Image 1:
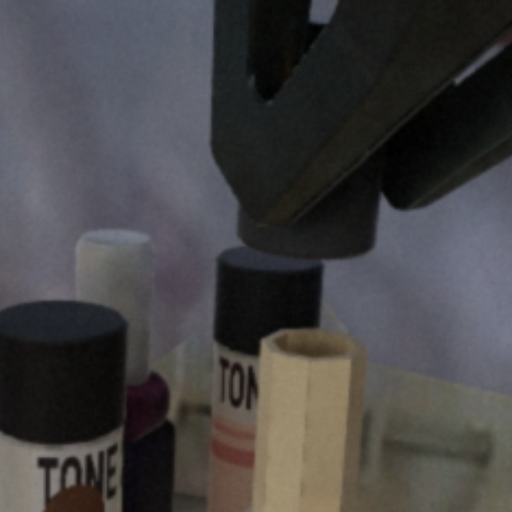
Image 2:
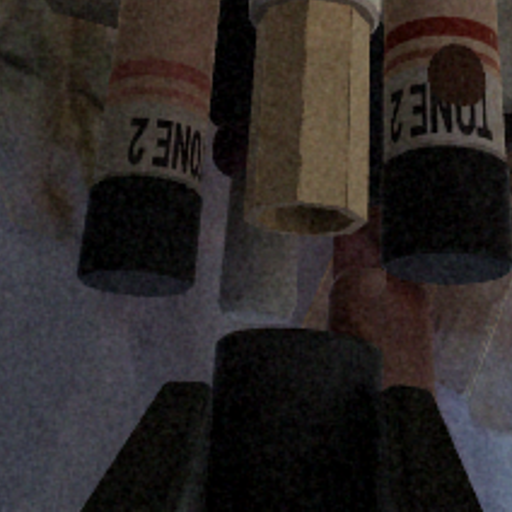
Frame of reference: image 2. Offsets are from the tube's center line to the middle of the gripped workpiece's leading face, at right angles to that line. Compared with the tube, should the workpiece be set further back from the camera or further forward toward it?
Further forward

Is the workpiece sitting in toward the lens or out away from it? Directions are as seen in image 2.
out

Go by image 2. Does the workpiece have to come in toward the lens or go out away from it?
in
